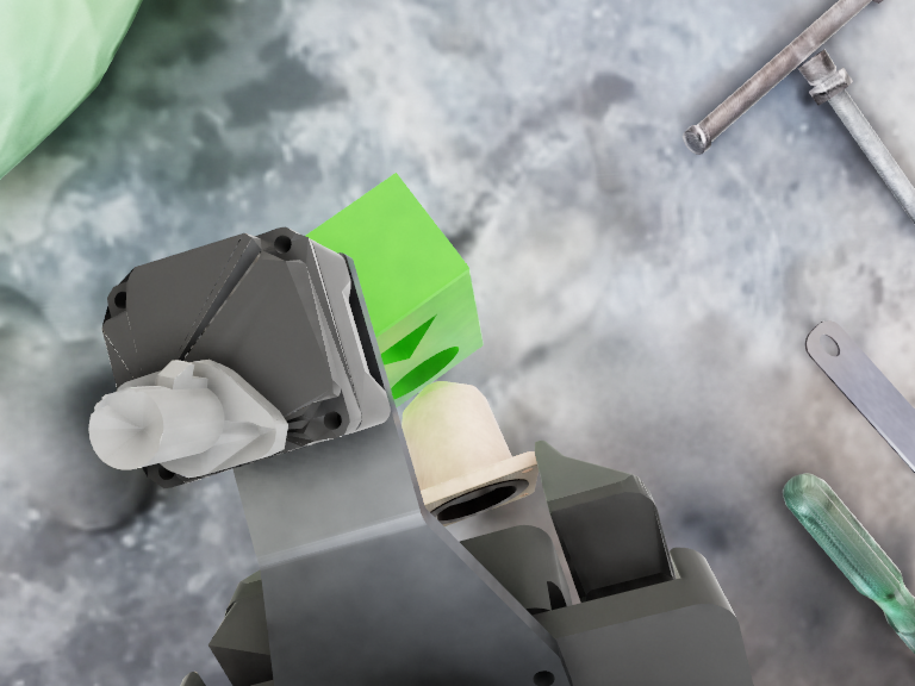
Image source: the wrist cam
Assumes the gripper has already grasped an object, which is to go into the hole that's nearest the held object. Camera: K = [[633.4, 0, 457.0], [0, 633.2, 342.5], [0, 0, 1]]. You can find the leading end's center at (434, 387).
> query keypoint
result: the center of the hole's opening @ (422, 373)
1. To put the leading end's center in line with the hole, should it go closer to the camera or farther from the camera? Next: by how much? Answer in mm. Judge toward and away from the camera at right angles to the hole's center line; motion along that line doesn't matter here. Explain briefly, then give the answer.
Leading end at (434, 387), hole at (422, 373)
Gap along the axis ≈ 8.2 mm
Pushed straight in, it lands at (421, 368)
Its miss has a component of 5.1 px closer to the camera
Scale that way ≈ 0.57 px/mm
Offset = 5.1 / 0.57 = 8.9 mm
=> 8.9 mm farther
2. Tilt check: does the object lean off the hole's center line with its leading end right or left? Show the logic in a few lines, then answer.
Leading end at (434, 387)
30 mm back along its center line: (463, 467)
If it were straight, that would be at (485, 458)
The difference has a component of 22.6 px left
At about 3.02 px/mm, that's 22.6 / 3.02 = 7.5 mm
Its back end leans asin(7.5 / 30) = 14° that way, so its leading end points right
=> right
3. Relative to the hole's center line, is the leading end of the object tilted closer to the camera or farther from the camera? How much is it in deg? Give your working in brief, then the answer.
If it were straight, the object would be seen about 80° from end-on
It's seen about 68° from end-on
Its back end leans 80 - 68 = 12° closer to the camera, so its leading end points farther from the camera
=> 12° farther
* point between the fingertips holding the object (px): (473, 478)
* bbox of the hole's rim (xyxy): [385, 346, 459, 400]
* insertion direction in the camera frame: [-0.58, -0.79, 0.21]
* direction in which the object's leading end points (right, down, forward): [-0.33, -0.84, 0.42]
